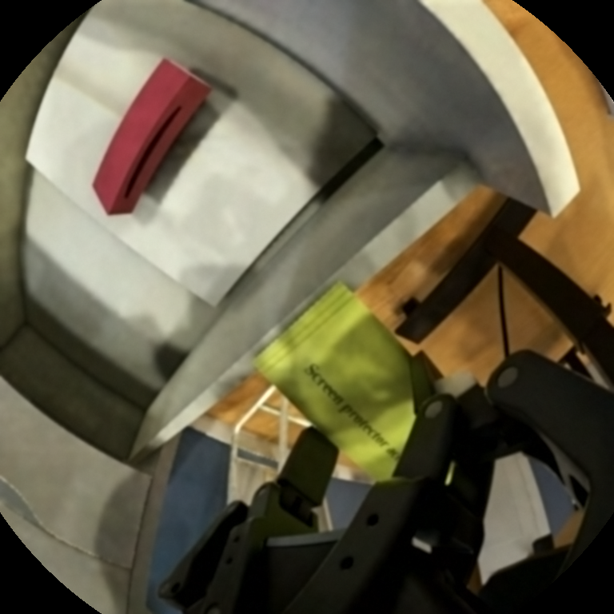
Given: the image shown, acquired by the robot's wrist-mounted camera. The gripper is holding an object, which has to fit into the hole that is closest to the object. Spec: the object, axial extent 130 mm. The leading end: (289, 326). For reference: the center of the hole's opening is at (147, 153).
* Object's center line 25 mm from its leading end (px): (330, 369)
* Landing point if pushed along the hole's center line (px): (147, 153)
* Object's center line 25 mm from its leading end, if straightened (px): (328, 370)

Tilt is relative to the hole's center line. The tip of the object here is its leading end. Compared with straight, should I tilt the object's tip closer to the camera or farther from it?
Closer to the camera.

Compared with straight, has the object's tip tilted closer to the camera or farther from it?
Farther from the camera.

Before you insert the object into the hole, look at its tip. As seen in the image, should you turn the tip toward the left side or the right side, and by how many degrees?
The right side, 2 degrees

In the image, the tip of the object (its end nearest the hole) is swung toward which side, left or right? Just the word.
left

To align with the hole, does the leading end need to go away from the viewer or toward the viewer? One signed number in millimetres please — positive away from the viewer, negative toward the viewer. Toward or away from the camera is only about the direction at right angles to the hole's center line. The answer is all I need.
+0.1
